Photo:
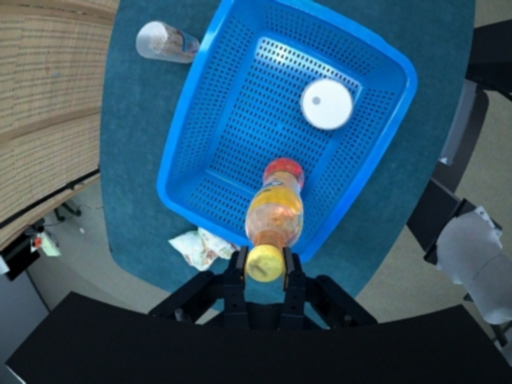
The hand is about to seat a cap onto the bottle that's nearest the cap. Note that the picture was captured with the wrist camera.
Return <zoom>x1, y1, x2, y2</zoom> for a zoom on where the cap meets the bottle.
<zoom>210, 210, 310, 310</zoom>
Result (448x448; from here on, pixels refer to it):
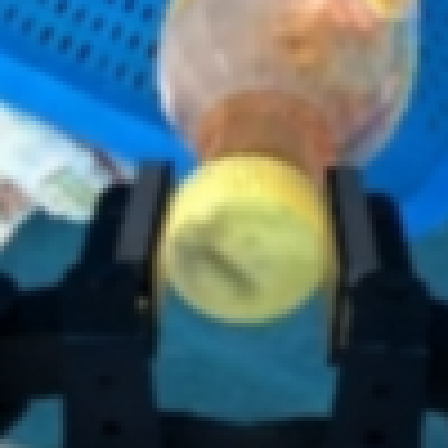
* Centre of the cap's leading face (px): [247, 222]
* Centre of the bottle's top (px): [257, 187]
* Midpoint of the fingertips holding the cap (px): [246, 220]
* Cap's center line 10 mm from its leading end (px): [246, 251]
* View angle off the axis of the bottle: 39°
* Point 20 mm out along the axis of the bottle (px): [243, 250]
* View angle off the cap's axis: 33°
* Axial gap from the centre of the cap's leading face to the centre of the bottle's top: 16.8 mm
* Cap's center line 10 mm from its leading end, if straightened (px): [239, 256]
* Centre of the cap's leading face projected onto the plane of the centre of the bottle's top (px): [258, 170]

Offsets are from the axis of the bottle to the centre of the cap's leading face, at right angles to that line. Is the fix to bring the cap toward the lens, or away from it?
Away from the lens, 4.5 mm.

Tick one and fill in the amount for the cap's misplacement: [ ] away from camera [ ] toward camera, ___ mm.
Toward camera, 4.5 mm

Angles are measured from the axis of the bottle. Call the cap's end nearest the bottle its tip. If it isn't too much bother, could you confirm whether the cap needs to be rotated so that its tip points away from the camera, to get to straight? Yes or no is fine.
No
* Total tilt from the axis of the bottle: 10°
